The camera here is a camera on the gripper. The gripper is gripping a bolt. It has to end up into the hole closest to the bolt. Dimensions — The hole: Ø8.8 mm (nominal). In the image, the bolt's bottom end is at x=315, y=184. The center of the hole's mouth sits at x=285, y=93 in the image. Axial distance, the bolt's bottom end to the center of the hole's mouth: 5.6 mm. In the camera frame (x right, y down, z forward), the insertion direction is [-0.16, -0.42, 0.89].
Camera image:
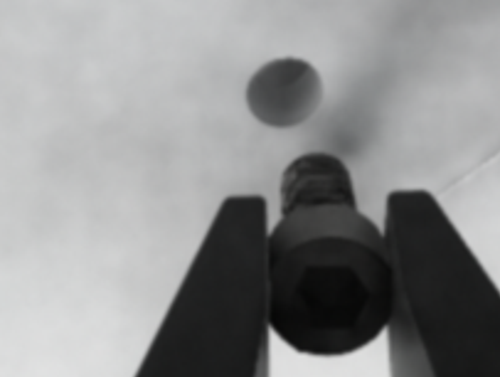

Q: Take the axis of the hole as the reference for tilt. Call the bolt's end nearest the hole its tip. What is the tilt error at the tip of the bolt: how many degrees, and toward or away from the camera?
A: 10° away from the camera

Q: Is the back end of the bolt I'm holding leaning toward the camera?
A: Yes.

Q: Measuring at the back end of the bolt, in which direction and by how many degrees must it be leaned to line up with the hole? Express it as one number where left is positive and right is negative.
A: -4°

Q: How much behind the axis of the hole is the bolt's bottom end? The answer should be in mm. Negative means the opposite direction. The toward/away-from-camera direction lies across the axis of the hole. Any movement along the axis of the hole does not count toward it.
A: 10

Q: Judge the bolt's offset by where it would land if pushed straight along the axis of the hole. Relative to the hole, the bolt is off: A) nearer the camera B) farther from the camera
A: B
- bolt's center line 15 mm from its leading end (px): x=322, y=238
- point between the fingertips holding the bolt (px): x=313, y=228
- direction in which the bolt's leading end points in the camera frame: [-0.06, -0.27, 0.96]
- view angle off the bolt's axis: 22°
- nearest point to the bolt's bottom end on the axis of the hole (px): x=292, y=116
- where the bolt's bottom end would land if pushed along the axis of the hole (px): x=308, y=159
